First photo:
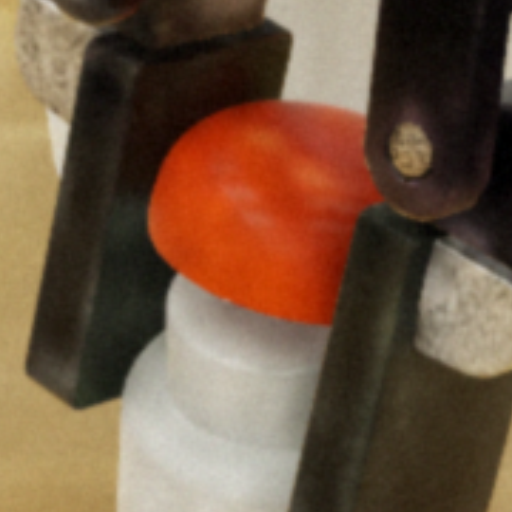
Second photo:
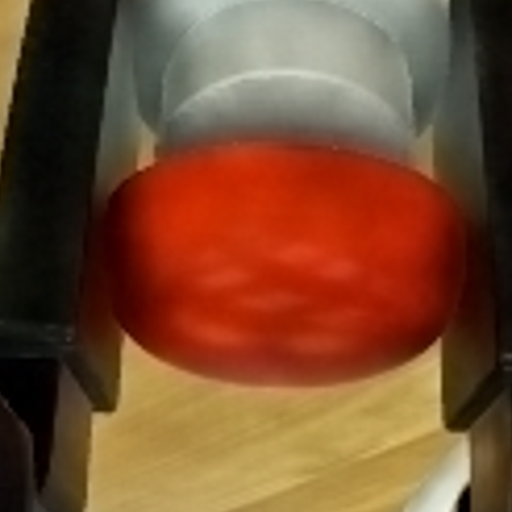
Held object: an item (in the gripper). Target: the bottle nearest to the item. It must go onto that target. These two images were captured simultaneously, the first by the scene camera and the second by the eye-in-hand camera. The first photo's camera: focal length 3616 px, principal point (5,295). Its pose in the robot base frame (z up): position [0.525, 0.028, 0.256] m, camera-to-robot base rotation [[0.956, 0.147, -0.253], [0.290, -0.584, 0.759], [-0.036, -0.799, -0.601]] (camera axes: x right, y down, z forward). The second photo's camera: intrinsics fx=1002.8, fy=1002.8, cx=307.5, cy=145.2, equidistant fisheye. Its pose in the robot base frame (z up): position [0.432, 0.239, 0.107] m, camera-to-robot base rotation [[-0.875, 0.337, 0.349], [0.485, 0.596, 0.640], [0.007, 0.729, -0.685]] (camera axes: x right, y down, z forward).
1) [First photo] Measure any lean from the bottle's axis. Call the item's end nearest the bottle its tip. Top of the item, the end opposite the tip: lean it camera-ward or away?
Camera-ward
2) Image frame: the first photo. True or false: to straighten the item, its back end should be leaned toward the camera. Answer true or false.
true
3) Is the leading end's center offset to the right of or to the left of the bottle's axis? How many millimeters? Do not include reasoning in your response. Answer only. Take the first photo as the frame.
right, 1.7 mm
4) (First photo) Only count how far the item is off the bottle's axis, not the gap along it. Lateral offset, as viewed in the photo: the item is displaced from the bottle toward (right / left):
Right
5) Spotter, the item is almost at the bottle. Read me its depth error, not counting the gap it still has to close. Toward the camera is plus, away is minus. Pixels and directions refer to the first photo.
-1.7 mm
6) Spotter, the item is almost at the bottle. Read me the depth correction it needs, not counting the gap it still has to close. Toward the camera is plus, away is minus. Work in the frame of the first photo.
+1.7 mm
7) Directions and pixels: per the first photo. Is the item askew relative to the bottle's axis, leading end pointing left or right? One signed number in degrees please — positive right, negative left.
-10
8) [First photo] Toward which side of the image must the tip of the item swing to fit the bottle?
Right
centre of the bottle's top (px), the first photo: (283,296)
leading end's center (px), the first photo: (303,251)
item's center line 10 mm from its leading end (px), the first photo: (323,156)
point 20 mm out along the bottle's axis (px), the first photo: (286,119)
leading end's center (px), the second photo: (283,228)
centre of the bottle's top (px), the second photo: (285,172)
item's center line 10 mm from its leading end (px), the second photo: (280,344)
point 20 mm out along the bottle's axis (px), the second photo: (284,383)
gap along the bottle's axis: 4.0 mm
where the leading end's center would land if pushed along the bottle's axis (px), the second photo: (284,191)
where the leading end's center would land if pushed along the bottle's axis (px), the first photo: (302,286)
